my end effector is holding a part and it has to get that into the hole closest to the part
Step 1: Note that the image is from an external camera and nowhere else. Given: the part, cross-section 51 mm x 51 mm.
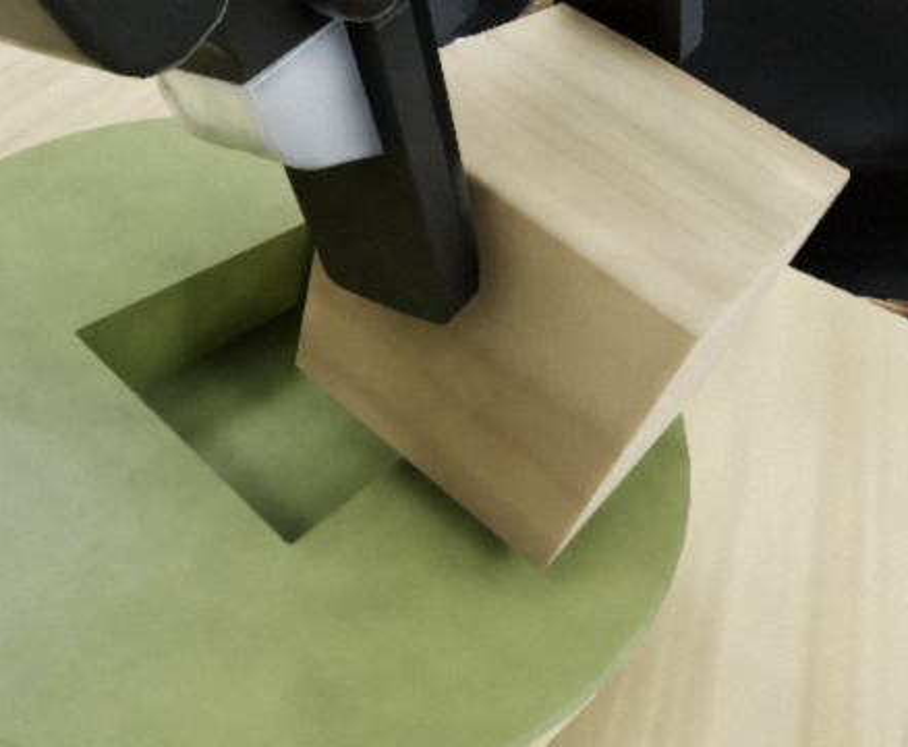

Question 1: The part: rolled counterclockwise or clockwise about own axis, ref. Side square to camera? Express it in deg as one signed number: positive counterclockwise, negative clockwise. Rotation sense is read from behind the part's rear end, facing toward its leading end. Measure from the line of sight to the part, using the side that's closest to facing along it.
-18
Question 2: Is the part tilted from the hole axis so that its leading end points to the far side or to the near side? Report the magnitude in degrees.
0°
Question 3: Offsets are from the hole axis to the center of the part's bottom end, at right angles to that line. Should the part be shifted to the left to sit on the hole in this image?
Yes
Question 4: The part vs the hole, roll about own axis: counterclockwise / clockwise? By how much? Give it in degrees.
2° counterclockwise
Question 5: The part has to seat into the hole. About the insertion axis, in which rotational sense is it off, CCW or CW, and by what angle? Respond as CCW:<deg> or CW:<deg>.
CCW:2
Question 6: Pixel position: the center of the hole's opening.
(301, 356)
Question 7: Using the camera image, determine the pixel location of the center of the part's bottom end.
(504, 384)
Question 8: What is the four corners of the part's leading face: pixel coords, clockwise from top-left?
(292, 366), (479, 245), (691, 399), (540, 574)
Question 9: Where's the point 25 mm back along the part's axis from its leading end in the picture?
(552, 278)
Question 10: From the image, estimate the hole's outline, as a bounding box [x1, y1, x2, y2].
[72, 220, 504, 546]
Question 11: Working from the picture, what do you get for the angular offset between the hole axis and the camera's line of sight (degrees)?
42
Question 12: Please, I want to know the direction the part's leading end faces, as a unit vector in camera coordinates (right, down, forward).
[-0.25, 0.65, 0.72]
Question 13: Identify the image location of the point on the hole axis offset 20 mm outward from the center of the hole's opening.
(315, 271)
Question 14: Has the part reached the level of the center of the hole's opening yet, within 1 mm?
No
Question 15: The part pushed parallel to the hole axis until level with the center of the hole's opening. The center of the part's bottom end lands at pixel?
(496, 403)
